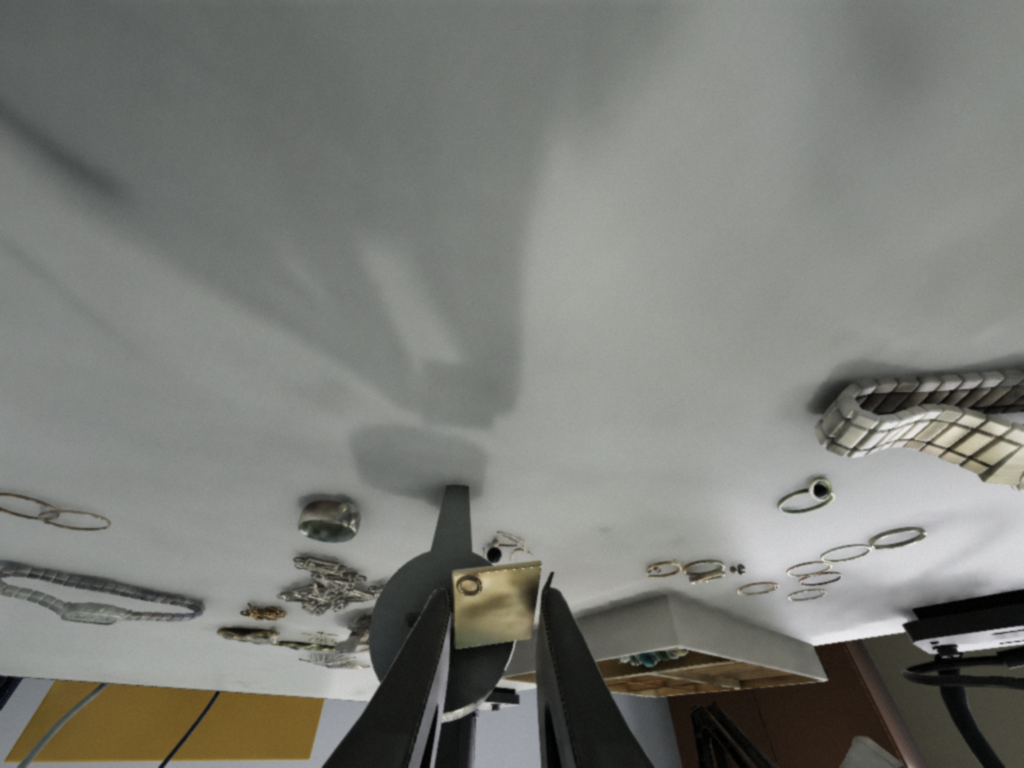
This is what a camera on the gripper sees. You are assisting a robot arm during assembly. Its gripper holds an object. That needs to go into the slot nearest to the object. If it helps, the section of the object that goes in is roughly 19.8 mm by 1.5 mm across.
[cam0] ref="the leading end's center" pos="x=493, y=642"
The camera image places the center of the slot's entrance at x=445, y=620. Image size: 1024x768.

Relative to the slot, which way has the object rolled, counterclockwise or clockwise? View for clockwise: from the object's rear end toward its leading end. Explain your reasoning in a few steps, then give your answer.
Across its leading end, its midline runs from x=455, y=648 to x=530, y=636
Matched to the slot, that would run from x=455, y=643 to x=531, y=641
So it's rolled about 7° counterclockwise
Answer: counterclockwise
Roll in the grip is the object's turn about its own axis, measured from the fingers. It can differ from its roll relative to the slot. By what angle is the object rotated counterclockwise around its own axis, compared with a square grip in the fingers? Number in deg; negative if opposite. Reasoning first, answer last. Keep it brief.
Across its leading end, its midline runs from x=455, y=648 to x=530, y=636
Square in the fingers, that would run from x=456, y=641 to x=531, y=643
So it's rolled about 10° counterclockwise
Answer: 10
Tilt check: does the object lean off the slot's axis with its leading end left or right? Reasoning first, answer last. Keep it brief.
Leading end at x=493, y=642
20 mm back along its center line: x=492, y=595
If it were straight, that would be at x=501, y=621
The difference has a component of 9.8 px left
At about 4.62 px/mm, that's 9.8 / 4.62 = 2.1 mm
Its rear end leans asin(2.1 / 20) = 6° that way, so its leading end points right
Answer: right
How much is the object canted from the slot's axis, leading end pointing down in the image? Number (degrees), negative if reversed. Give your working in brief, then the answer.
Leading end at x=493, y=642
20 mm back along its center line: x=492, y=595
If it were straight, that would be at x=501, y=621
The difference has a component of 27.0 px up in the image
At about 5.17 px/mm, that's 27.0 / 5.17 = 5.2 mm
Its rear end leans asin(5.2 / 20) = 15° that way, so its leading end points down in the image
Answer: 15
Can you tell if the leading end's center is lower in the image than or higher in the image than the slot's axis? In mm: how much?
lower, 6.0 mm
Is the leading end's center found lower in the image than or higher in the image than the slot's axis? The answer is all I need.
lower
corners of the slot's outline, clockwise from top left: x=404, y=612, x=486, y=613, x=485, y=628, x=402, y=627
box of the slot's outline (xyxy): [402, 612, 486, 628]
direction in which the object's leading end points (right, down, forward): [-0.01, 0.86, 0.52]
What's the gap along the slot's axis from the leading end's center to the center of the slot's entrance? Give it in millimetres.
Hard to tell from nearly end-on: probably 0 to 10 mm. A side view would help.
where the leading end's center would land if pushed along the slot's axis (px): x=491, y=648
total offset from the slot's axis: 13.9 mm
